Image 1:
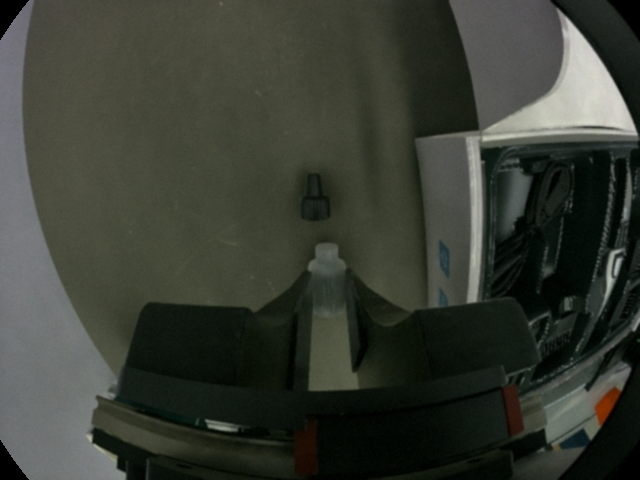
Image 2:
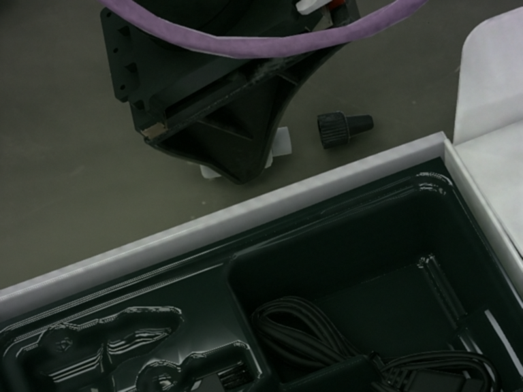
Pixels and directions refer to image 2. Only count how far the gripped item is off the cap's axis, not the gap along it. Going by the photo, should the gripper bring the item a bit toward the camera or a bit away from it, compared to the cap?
A bit away from the camera, 7.8 mm.
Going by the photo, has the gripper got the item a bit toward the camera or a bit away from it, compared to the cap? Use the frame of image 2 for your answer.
A bit toward the camera, 7.8 mm.
